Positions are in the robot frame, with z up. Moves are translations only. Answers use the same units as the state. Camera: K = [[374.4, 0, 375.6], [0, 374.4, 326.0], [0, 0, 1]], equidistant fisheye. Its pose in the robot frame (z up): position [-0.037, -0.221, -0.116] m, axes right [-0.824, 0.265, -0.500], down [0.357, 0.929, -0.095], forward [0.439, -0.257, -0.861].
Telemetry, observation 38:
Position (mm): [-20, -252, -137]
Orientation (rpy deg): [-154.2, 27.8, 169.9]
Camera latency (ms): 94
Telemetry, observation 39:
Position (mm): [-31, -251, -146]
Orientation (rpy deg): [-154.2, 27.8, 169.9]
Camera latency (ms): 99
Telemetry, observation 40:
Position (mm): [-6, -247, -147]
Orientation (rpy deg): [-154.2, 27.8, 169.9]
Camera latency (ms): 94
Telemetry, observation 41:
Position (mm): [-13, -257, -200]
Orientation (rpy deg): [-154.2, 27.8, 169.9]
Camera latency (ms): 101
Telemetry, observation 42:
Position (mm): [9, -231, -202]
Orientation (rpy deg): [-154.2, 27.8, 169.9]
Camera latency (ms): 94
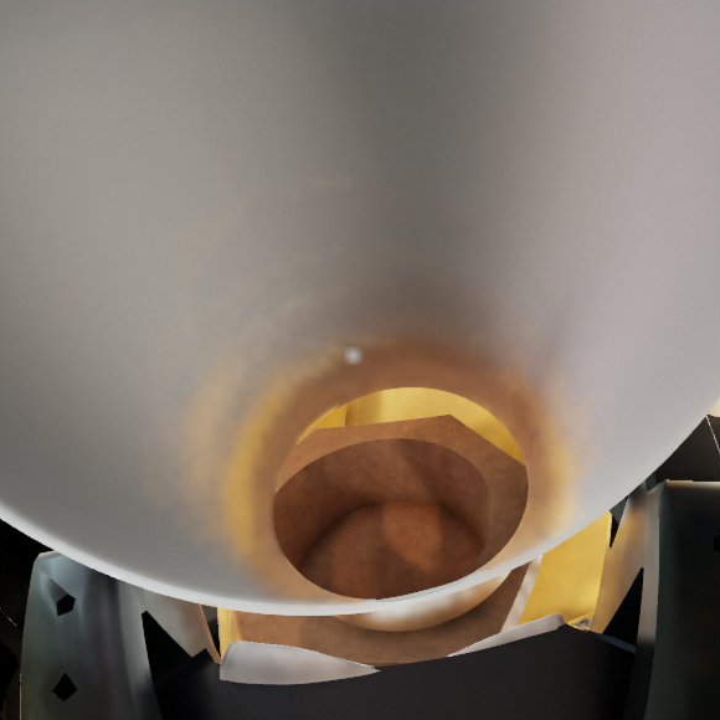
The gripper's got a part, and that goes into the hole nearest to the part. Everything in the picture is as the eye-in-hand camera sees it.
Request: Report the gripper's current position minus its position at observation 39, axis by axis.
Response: [40, 20, -56]
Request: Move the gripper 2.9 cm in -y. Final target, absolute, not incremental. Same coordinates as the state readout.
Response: [9, -260, -202]
